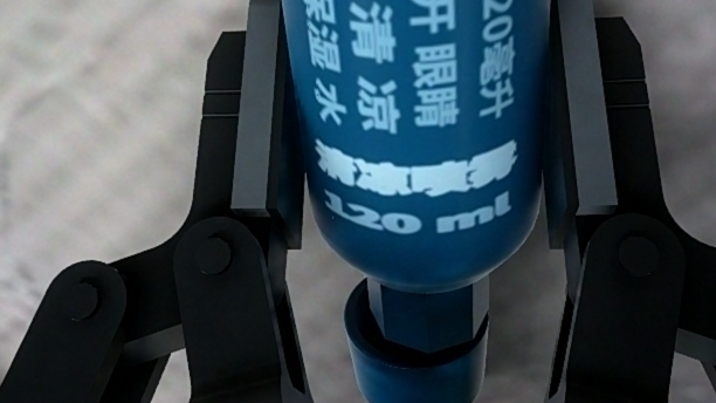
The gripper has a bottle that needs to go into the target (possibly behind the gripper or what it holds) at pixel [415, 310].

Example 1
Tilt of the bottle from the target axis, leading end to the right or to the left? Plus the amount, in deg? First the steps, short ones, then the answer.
Leading end at (428, 307)
50 mm back along its center line: (418, 82)
If it were straight, that would be at (415, 83)
The difference has a component of 2.4 px to the right
At about 6.37 px/mm, that's 2.4 / 6.37 = 0.4 mm
Its rear end leans asin(0.4 / 50) = 0° that way
Answer: 0°
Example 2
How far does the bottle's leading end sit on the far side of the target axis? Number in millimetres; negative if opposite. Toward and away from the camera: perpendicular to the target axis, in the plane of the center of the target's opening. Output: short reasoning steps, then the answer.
Leading end at (428, 307), target at (415, 310)
Gap along the axis ≈ 3.0 mm
Pushed straight in, it lands at (429, 318)
Its miss has a component of 8.7 px nearer to the camera
Scale that way ≈ 3.88 px/mm
Offset = 8.7 / 3.88 = 2.2 mm
Answer: -2.2
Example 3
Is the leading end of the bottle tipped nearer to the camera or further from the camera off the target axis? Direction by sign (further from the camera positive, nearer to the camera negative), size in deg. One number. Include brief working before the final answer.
Leading end at (428, 307)
50 mm back along its center line: (418, 82)
If it were straight, that would be at (415, 83)
The difference has a component of 0.1 px further from the camera
At about 3.31 px/mm, that's 0.1 / 3.31 = 0.0 mm
Its rear end leans asin(0.0 / 50) = 0° that way
Answer: 0
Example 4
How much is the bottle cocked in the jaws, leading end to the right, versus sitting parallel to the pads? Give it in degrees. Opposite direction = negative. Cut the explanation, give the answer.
0
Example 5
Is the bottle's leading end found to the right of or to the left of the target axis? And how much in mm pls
right, 2.6 mm
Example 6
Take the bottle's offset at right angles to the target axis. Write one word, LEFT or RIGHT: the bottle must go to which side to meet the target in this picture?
LEFT
